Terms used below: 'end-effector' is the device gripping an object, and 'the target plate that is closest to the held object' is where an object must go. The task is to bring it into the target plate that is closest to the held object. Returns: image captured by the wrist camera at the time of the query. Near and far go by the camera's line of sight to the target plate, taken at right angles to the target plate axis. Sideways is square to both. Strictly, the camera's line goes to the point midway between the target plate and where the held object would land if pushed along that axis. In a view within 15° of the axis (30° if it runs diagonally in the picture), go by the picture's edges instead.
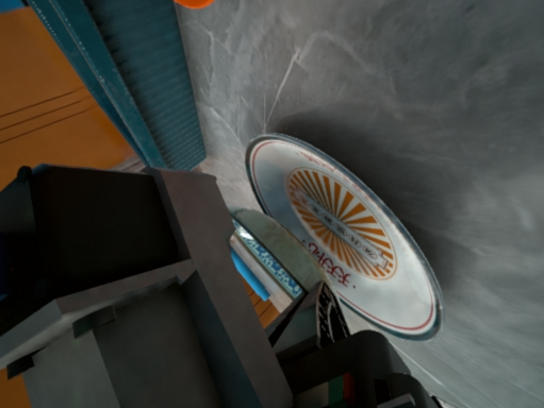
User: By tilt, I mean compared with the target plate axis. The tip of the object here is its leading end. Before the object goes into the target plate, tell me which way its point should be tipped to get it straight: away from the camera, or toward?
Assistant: Away

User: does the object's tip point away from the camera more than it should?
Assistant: no

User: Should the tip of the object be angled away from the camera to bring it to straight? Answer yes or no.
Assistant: yes

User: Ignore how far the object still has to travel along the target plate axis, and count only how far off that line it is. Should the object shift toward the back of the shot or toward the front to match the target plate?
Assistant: Toward the front

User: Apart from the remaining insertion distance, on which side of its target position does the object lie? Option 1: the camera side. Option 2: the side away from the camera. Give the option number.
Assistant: 2

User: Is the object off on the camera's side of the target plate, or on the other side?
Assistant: the other side

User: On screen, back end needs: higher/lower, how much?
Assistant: Higher, 3°
